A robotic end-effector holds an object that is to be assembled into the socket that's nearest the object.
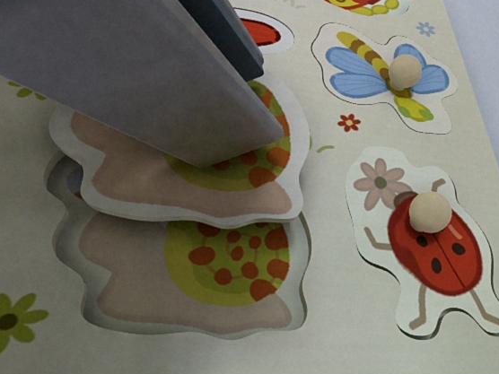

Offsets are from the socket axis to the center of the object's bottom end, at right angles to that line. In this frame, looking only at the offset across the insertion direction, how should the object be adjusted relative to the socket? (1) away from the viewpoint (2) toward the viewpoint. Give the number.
2
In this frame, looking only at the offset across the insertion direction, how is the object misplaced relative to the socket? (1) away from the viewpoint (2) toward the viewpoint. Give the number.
1
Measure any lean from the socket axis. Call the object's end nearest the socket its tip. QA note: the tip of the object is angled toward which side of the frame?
Right
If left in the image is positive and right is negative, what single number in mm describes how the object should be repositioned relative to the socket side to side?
-1 mm
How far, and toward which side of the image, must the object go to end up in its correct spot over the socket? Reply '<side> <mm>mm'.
right 1mm
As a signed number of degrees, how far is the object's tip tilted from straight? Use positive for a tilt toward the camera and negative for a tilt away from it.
-10.0°
